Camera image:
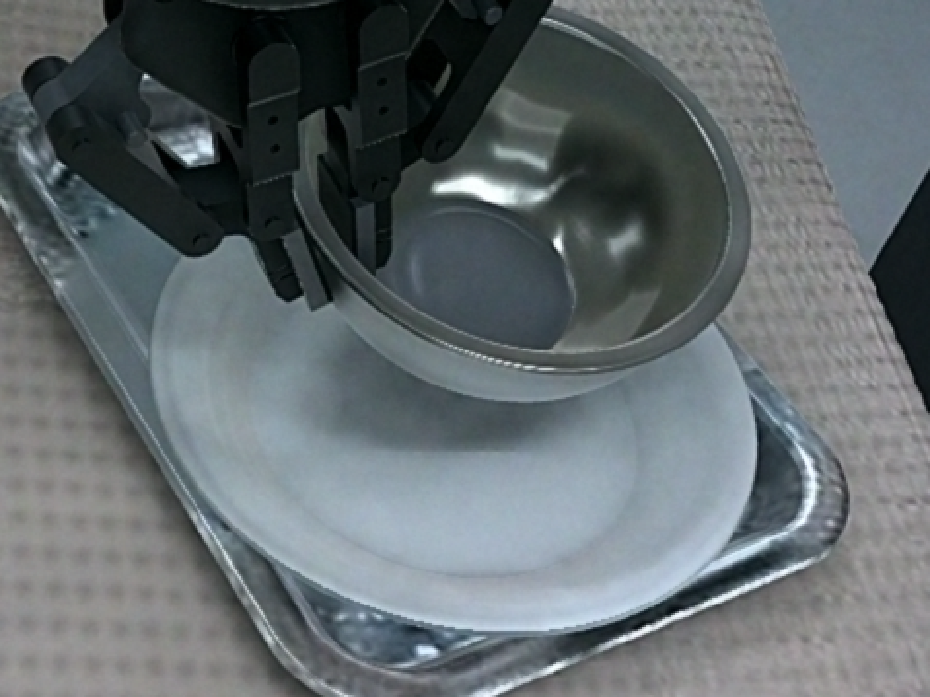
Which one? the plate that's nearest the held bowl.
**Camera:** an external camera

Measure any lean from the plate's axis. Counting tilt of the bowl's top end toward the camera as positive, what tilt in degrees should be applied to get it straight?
-8°

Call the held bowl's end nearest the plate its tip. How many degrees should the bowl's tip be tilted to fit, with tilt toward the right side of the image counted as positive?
3°

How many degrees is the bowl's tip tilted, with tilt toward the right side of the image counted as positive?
-3°

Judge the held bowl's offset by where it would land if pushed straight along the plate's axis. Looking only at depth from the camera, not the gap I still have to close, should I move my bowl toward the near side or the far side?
Toward the near side.
